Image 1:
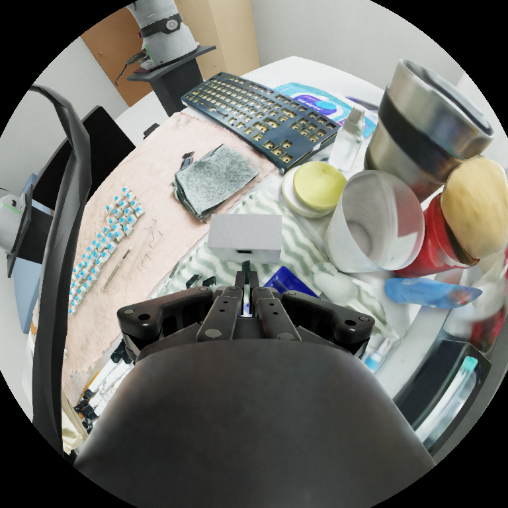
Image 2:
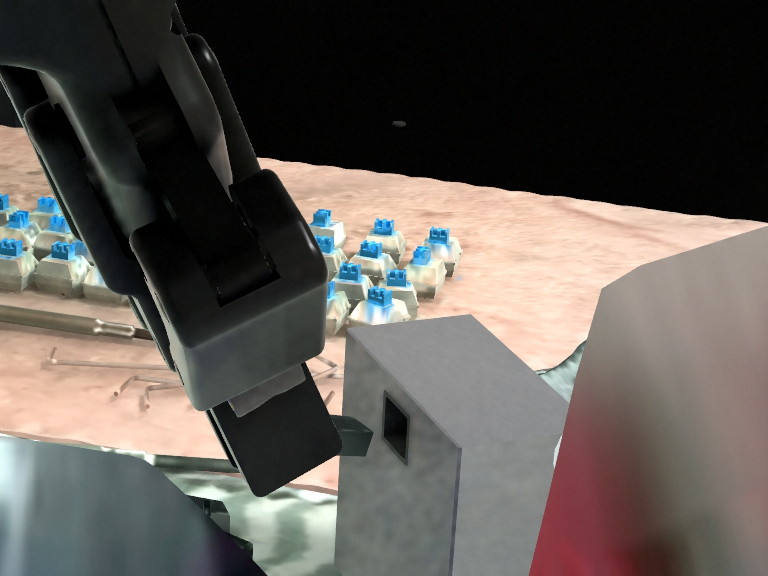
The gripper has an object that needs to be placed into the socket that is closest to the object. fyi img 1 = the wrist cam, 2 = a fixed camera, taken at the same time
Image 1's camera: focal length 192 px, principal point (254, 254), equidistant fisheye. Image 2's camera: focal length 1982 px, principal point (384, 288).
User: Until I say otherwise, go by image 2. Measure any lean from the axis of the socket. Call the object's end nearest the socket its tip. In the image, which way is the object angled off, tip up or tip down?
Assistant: Tip down
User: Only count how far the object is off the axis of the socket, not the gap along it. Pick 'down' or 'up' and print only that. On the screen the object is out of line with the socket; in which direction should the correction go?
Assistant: up
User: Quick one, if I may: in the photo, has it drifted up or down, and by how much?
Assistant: Down, 2 mm
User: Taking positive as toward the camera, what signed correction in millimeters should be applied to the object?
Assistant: -3 mm
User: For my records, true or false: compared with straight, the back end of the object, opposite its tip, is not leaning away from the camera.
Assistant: True
